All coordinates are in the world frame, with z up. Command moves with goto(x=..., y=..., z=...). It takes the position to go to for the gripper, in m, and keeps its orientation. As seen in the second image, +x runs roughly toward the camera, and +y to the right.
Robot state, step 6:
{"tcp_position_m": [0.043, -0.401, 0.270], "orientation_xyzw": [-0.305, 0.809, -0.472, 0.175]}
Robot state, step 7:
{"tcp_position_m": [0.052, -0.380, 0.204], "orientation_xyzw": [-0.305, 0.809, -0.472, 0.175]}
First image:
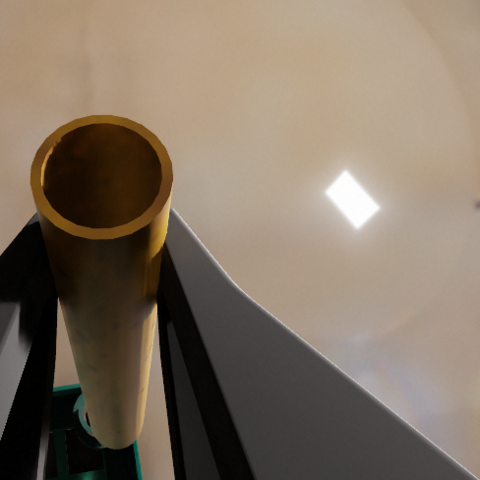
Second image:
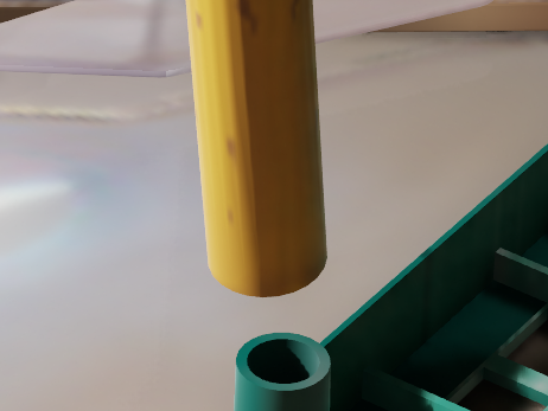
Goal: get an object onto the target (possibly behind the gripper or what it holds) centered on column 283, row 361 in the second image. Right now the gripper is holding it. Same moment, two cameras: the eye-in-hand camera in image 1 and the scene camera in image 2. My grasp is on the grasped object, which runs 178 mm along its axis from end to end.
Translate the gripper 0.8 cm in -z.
goto(x=0.052, y=-0.380, z=0.196)

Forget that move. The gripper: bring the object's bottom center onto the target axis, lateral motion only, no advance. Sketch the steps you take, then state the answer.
Now at [0.052, -0.380, 0.204]
Move by [0.007, 0.002, 0.000]
x: 0.052 + 0.007 = 0.059
y: -0.380 + 0.002 = -0.378
z: 0.204 + 0.000 = 0.204
Answer: goto(x=0.059, y=-0.378, z=0.204)

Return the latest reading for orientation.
[-0.305, 0.809, -0.472, 0.175]

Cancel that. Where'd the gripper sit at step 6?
[0.043, -0.401, 0.270]

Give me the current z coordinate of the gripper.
0.204
